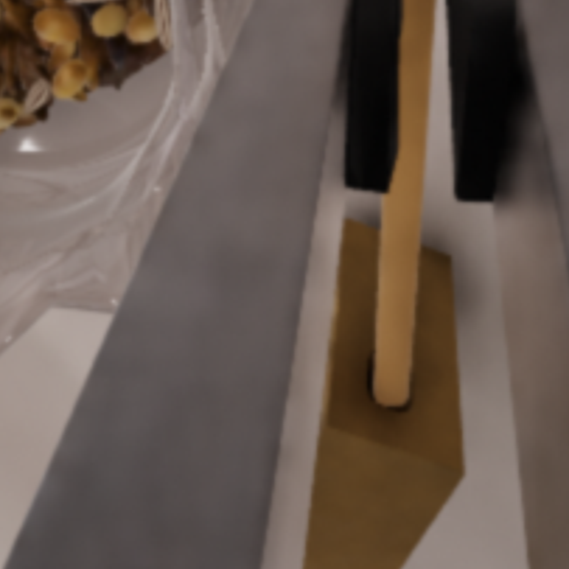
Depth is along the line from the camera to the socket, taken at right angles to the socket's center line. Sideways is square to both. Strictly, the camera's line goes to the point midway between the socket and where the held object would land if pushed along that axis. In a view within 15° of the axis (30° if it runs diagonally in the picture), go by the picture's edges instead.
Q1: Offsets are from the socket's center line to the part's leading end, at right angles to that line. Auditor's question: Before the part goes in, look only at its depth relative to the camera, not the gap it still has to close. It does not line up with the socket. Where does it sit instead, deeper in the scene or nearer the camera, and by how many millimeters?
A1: Nearer the camera, 2.7 mm
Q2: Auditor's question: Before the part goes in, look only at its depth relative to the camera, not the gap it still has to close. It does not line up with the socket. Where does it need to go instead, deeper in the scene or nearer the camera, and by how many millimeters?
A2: Deeper in the scene, 2.7 mm
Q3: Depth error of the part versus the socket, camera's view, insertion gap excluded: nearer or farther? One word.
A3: nearer
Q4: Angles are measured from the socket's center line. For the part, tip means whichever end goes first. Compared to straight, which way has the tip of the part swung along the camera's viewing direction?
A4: Away from the camera
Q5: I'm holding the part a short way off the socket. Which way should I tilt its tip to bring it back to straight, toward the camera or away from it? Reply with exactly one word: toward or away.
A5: toward
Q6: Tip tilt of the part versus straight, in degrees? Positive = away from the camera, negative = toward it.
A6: +16°
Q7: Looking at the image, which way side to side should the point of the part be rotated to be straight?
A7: Left
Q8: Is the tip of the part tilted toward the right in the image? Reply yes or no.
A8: yes
